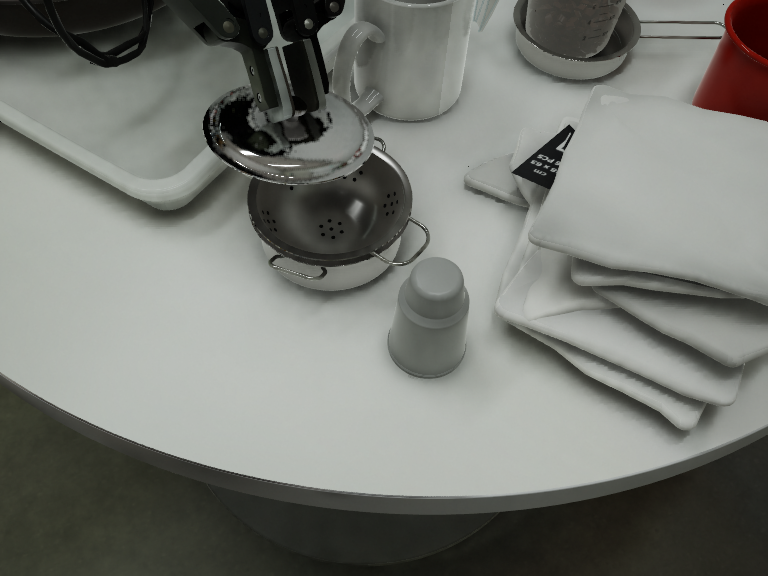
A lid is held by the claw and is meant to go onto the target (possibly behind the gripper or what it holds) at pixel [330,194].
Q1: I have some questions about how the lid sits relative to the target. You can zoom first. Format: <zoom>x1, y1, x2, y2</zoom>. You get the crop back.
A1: <zoom>80, 0, 450, 370</zoom>
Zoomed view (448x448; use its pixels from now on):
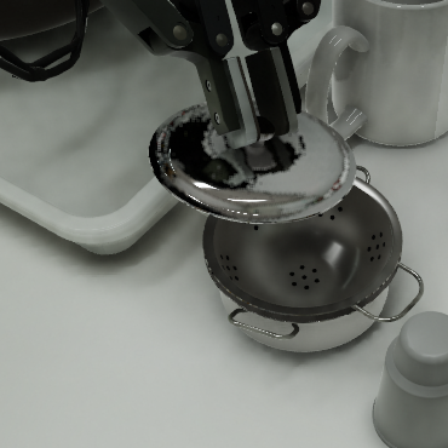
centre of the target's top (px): (303, 235)
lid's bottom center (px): (254, 158)
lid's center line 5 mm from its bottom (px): (254, 149)
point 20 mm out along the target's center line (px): (302, 207)
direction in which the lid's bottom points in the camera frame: [-0.15, 0.68, 0.71]
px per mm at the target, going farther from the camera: 1.5
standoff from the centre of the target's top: 41.8 mm
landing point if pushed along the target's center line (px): (259, 219)
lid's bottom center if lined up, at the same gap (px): (301, 175)

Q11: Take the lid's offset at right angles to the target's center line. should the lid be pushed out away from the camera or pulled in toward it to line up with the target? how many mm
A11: pulled in toward the camera, 12.5 mm

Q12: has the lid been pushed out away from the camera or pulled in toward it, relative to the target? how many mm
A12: pushed out away from the camera, 12.5 mm

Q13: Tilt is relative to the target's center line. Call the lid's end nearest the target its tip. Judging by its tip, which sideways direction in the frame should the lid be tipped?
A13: Right

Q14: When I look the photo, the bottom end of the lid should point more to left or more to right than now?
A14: right

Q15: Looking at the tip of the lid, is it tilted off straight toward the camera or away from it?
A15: Toward

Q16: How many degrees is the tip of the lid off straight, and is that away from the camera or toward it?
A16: 8°, toward the camera
